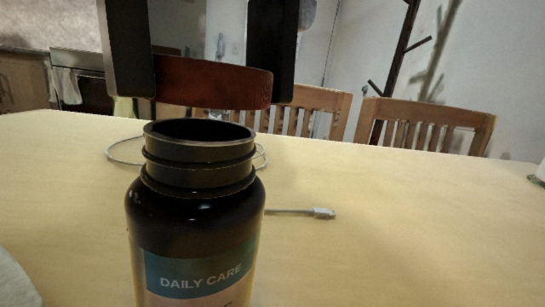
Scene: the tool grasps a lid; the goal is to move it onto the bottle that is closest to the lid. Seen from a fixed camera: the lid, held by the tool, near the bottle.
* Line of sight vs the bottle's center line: 76 deg

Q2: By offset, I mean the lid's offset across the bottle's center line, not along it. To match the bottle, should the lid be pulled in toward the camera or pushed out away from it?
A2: Pulled in
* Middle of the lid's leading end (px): (208, 99)
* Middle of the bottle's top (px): (204, 127)
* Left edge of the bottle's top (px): (143, 123)
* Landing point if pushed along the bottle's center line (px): (207, 126)
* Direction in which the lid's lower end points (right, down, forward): [-0.13, 0.94, 0.32]
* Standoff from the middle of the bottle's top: 9.2 mm
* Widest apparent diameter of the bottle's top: 113 px
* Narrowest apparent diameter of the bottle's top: 26 px
